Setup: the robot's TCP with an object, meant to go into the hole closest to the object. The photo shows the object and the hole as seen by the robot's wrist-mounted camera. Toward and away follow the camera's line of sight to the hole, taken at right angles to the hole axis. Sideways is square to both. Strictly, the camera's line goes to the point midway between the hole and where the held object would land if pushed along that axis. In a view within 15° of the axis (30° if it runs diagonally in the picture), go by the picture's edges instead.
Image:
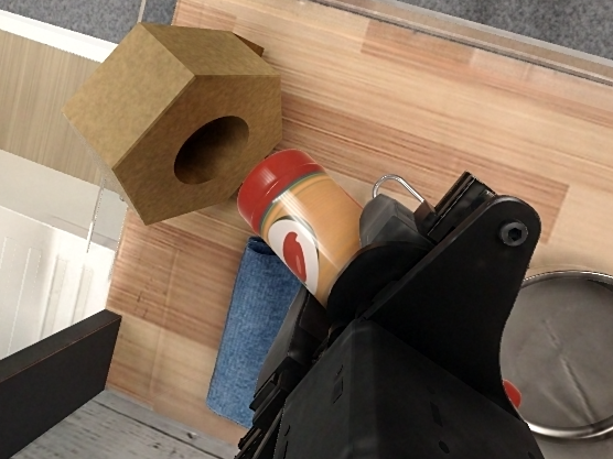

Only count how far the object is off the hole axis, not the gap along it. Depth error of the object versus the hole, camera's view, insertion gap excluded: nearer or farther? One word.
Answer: nearer
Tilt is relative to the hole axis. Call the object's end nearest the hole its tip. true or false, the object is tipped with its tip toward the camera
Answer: false
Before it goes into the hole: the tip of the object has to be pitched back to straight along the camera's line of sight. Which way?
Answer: Toward the lens
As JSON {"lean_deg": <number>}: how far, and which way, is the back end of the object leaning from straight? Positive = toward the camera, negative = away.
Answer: {"lean_deg": 5}
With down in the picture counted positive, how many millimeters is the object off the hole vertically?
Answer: -7.9 mm
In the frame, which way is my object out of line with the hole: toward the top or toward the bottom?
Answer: top
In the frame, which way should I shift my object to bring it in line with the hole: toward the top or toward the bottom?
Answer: bottom
